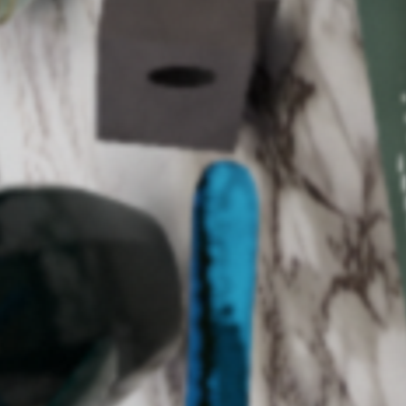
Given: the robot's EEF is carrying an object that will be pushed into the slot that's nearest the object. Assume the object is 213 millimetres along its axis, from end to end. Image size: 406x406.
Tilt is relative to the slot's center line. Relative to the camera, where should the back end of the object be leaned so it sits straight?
Away from the camera

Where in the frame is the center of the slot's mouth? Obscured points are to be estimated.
(182, 77)

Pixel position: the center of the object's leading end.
(227, 162)

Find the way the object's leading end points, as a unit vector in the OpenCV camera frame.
[0.06, -0.65, 0.76]

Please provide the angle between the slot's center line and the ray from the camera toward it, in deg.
43.6°

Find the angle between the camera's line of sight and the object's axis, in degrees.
40.8°

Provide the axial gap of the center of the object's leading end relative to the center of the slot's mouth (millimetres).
24 mm

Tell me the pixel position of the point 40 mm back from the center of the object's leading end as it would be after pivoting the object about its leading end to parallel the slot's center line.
(225, 353)

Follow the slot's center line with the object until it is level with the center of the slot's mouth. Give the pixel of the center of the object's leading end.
(227, 75)
